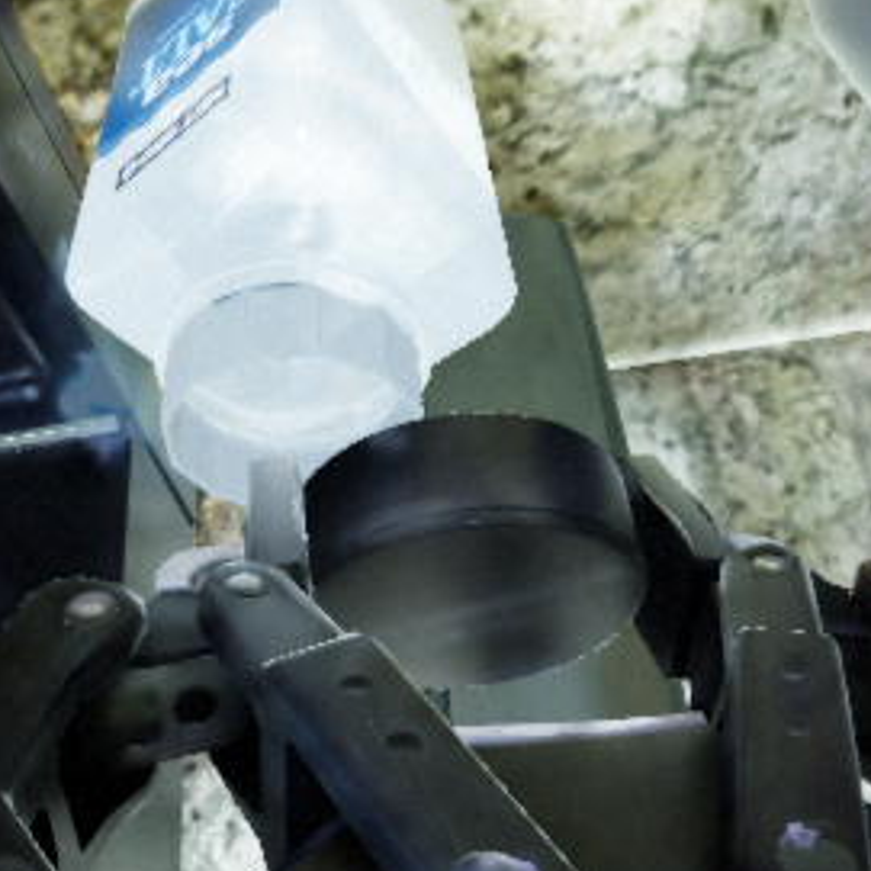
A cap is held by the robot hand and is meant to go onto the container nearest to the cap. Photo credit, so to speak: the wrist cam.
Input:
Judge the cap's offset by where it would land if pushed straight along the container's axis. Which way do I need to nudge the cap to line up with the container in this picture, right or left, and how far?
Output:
Left, 28.0 mm
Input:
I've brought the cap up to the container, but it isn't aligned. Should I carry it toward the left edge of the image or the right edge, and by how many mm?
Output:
The left edge, 28.0 mm
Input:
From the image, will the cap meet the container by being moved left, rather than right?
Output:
Yes
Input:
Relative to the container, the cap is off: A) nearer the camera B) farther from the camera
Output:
A
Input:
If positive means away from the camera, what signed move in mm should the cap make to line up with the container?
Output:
+9.8 mm
